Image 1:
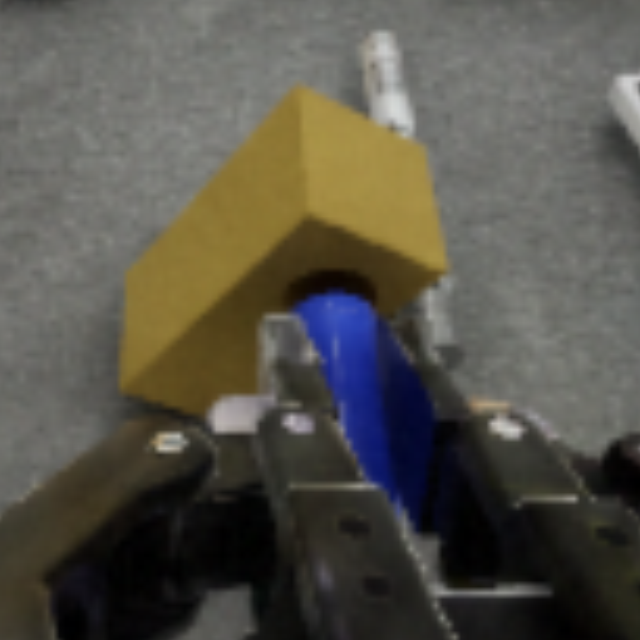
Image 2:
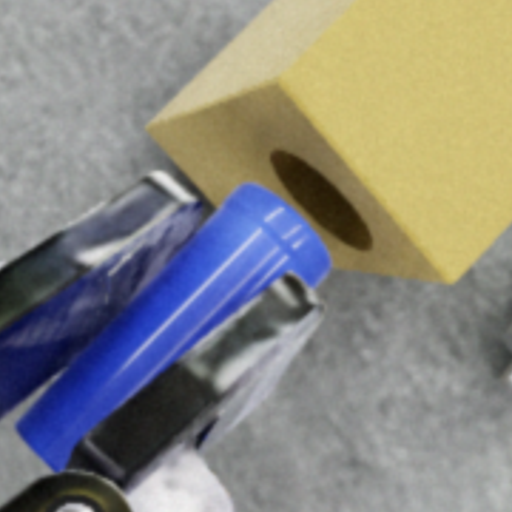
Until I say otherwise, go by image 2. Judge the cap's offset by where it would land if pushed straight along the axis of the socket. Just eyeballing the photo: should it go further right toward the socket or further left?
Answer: It should go further right.
